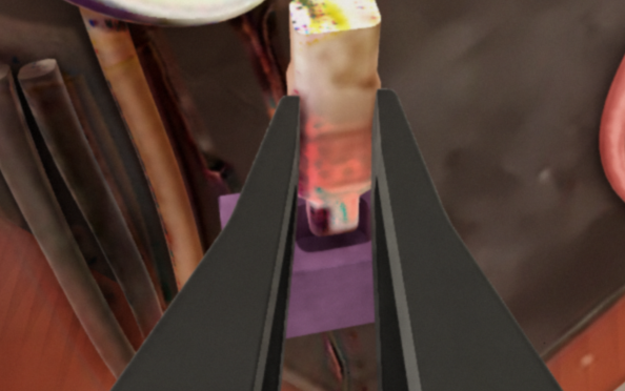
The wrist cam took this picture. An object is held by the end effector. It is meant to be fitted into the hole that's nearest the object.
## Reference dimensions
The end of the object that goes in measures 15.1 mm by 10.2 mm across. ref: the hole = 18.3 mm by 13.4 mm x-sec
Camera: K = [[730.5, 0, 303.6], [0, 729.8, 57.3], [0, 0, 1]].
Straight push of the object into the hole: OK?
Yes. It's lined up and straight, so slide it straight in.
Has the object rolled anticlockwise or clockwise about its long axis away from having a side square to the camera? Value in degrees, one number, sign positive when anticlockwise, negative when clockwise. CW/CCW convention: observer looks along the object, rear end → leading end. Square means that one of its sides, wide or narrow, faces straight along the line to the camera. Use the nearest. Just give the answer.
10
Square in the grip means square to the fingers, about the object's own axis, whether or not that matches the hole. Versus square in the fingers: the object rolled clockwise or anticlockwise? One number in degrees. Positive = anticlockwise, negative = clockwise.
11
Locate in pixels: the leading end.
(332, 216)
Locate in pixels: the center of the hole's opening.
(332, 223)
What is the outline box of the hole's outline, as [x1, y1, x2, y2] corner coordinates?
[289, 194, 378, 254]
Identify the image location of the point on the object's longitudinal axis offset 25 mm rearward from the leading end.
(331, 141)
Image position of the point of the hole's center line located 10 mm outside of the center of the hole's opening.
(332, 196)
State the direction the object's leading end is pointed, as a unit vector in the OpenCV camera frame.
[0.03, 0.75, 0.66]
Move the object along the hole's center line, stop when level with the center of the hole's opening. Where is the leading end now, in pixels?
(332, 224)
